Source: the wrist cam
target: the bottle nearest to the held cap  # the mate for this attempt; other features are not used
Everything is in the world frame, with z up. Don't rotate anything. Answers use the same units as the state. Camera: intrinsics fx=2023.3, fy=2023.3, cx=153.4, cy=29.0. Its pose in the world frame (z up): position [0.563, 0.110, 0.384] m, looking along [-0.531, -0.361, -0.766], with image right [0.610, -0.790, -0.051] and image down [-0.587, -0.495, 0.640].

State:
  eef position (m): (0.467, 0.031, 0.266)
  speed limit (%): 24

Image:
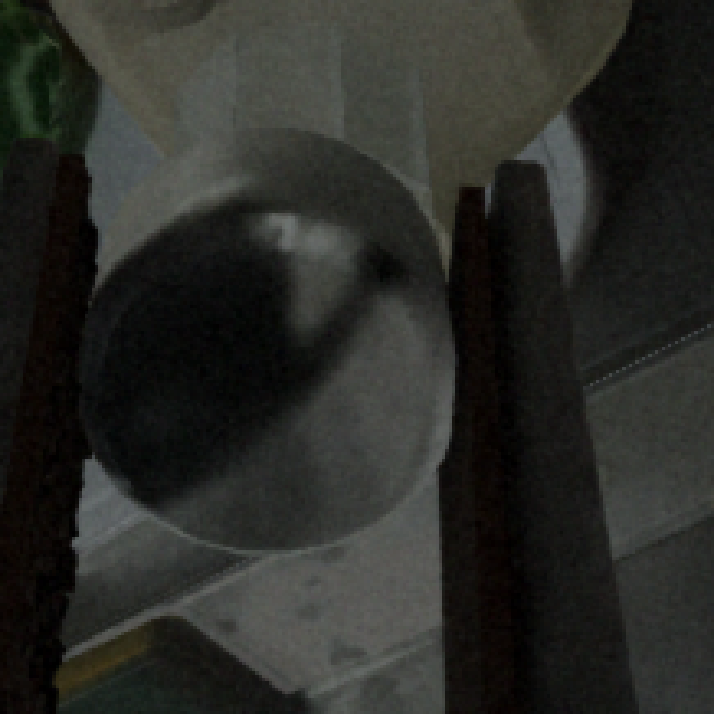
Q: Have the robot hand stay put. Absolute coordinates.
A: (0.467, 0.031, 0.266)
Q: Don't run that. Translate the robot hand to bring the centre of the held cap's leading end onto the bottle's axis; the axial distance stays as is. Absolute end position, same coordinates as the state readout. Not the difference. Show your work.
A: Now at (0.467, 0.031, 0.266)
Move by (0.001, -0.003, 0.000)
x: 0.467 + 0.001 = 0.468
y: 0.031 - 0.003 = 0.028
z: 0.266 + 0.000 = 0.266
So: (0.468, 0.028, 0.266)
